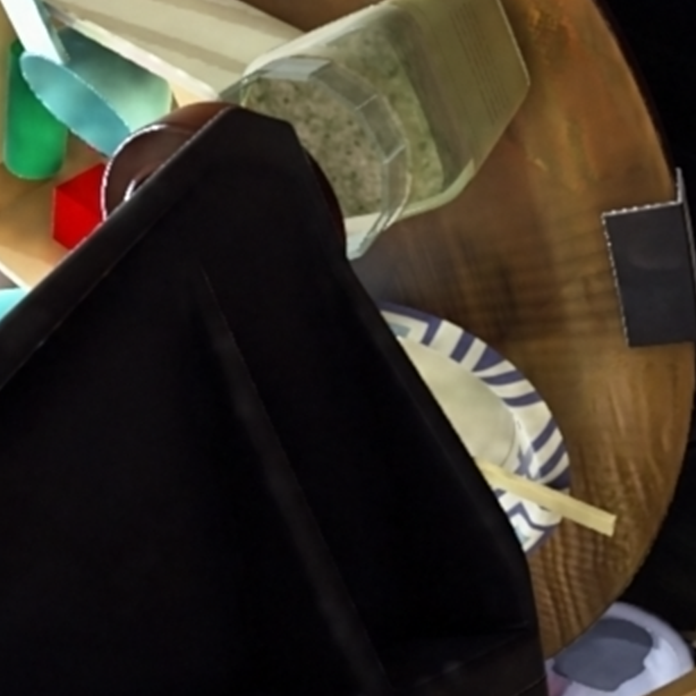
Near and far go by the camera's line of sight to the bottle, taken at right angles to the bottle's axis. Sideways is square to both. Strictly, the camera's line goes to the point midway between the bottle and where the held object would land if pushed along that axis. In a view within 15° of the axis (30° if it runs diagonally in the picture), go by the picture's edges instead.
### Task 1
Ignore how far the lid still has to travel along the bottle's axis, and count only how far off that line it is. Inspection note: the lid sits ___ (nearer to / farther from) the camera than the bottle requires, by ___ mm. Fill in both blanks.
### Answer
Farther from, 9.9 mm
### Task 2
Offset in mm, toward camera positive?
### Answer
-9.9 mm
